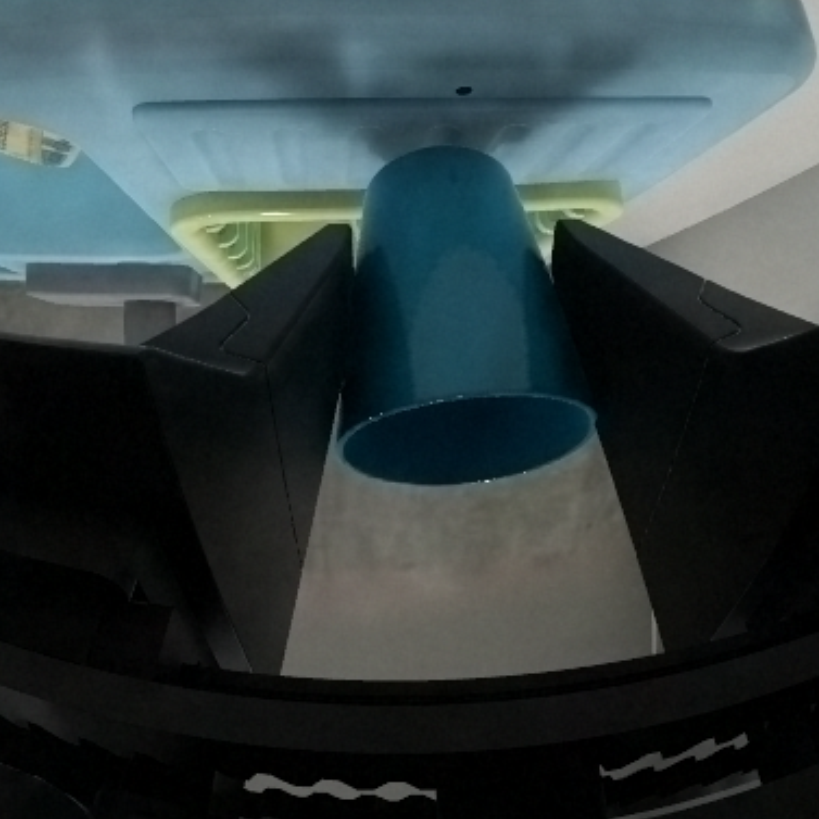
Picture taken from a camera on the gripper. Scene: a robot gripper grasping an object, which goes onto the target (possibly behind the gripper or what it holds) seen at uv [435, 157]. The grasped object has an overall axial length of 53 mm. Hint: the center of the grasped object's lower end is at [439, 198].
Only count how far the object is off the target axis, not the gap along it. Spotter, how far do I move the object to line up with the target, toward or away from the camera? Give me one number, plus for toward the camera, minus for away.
-9.0 mm
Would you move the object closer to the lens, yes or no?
No
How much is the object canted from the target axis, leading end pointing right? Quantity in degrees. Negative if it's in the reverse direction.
-1
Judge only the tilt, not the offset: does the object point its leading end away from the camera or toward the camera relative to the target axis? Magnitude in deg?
Away, 28 degrees
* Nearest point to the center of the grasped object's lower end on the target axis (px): [440, 209]
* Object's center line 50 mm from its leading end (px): [466, 430]
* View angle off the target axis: 72 degrees
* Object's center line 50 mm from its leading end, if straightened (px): [461, 447]
